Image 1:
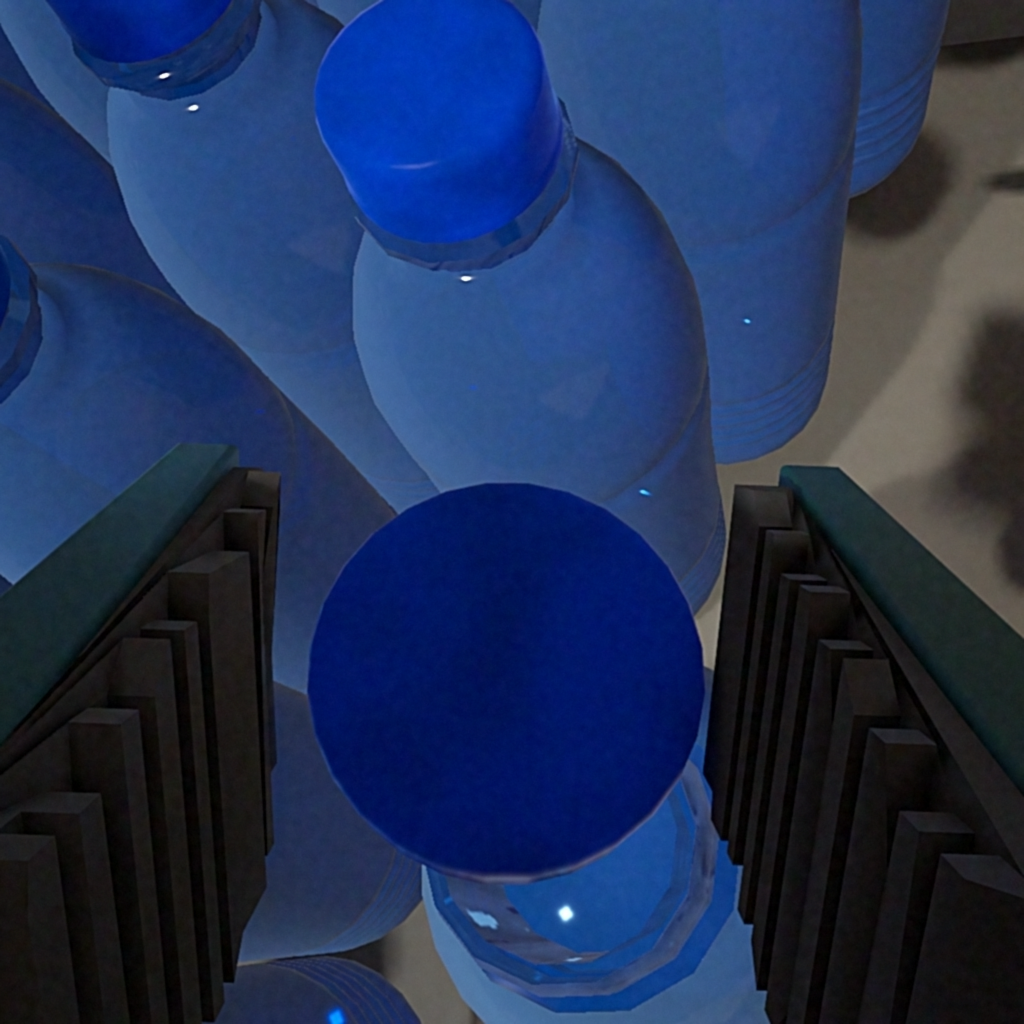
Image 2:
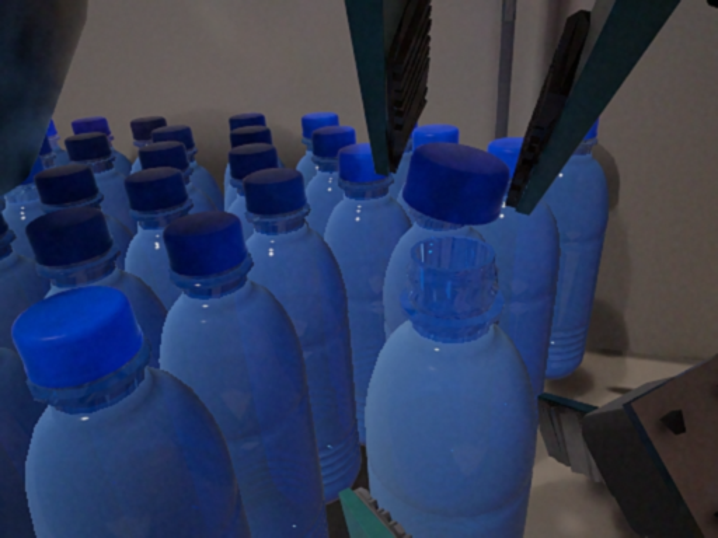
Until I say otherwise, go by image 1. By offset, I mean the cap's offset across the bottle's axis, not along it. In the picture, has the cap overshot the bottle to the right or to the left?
It has overshot to the left.
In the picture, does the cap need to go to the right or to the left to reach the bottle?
It needs to go to the right.
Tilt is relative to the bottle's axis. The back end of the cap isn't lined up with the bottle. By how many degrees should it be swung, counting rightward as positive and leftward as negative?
-13°
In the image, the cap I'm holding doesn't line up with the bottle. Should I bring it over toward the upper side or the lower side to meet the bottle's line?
lower
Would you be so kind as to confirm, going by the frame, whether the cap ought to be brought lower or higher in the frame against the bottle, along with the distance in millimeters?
Lower, 10.2 mm
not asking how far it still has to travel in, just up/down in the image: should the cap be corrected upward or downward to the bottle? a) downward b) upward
a
